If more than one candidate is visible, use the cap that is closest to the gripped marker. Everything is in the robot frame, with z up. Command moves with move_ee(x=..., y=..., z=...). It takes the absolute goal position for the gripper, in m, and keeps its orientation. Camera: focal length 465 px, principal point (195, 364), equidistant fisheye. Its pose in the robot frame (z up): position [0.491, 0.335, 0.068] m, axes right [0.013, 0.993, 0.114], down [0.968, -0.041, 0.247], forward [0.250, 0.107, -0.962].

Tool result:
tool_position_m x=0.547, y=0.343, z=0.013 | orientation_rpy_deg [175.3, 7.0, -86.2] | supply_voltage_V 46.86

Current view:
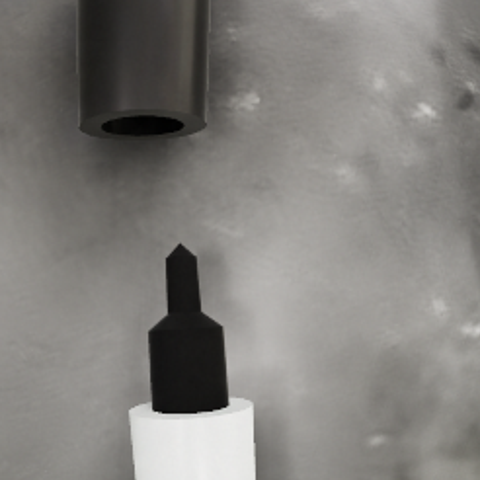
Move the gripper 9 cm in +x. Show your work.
Now at x=0.547, y=0.343, z=0.013
Move by x=0.090, y=0.000, z=0.000
x: 0.547 + 0.090 = 0.637
y: 0.343 + 0.000 = 0.343
z: 0.013 + 0.000 = 0.013
Answer: move_ee(x=0.637, y=0.343, z=0.013)
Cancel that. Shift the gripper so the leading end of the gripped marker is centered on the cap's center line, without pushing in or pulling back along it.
move_ee(x=0.547, y=0.338, z=0.013)
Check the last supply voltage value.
46.86 V
